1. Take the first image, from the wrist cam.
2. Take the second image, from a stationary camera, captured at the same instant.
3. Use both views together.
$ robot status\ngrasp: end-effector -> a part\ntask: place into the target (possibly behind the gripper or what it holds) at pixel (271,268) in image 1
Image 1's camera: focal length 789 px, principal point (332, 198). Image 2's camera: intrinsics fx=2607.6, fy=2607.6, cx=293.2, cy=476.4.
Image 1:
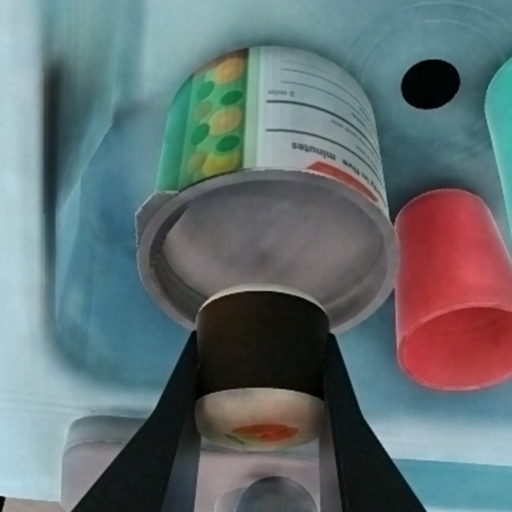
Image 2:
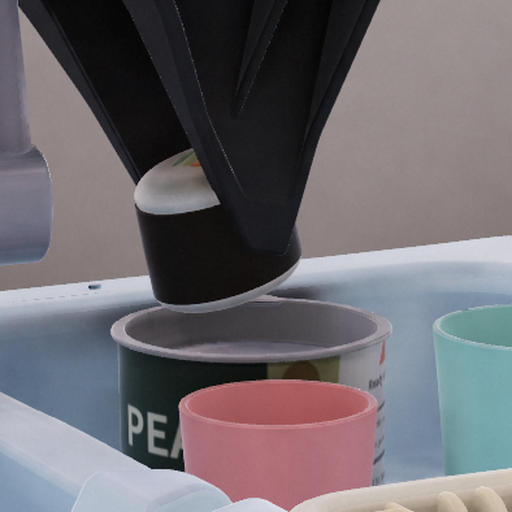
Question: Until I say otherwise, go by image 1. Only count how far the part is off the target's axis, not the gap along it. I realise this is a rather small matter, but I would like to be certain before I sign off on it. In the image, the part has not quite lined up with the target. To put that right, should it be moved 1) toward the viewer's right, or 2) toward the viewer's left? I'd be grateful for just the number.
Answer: 1

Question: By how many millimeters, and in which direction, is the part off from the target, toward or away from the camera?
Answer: 4.5 mm away from the camera

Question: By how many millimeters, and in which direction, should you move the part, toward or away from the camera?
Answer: 4.5 mm toward the camera

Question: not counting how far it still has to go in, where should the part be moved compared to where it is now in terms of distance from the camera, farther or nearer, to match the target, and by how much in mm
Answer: nearer, 4.5 mm

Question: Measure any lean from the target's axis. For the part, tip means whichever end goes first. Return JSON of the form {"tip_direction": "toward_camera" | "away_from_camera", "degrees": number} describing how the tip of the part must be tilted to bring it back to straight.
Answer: {"tip_direction": "away_from_camera", "degrees": 14.9}
